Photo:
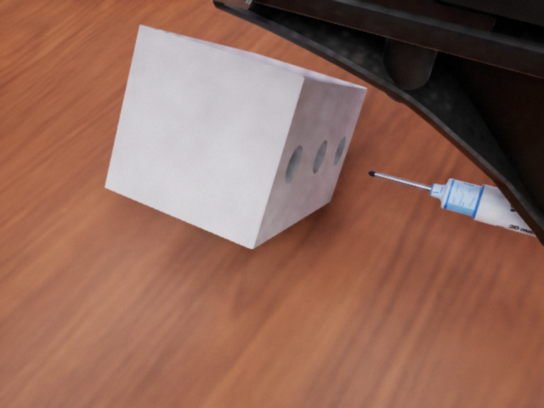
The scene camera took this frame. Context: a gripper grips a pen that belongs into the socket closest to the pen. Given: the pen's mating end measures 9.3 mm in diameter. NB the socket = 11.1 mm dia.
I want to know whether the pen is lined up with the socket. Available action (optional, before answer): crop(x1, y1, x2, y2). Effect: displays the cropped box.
crop(310, 60, 510, 260)
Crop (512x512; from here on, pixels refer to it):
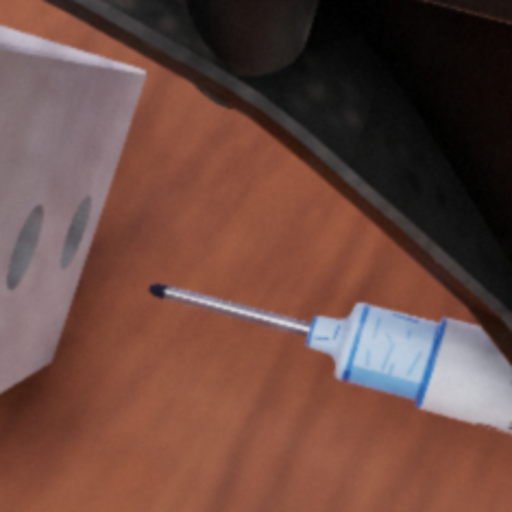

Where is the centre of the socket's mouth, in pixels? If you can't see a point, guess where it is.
(25, 247)

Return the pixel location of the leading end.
(149, 288)

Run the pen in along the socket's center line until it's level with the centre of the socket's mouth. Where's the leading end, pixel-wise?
(27, 244)

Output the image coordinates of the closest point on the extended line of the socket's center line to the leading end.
(148, 291)

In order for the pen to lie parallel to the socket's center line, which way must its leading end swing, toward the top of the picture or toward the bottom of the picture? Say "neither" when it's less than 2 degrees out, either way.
Up

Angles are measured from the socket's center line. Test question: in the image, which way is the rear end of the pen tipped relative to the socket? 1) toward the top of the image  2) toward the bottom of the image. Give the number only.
1

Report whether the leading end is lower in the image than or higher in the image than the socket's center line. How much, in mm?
0 mm

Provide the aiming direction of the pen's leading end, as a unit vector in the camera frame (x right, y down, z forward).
[-0.91, -0.27, 0.30]
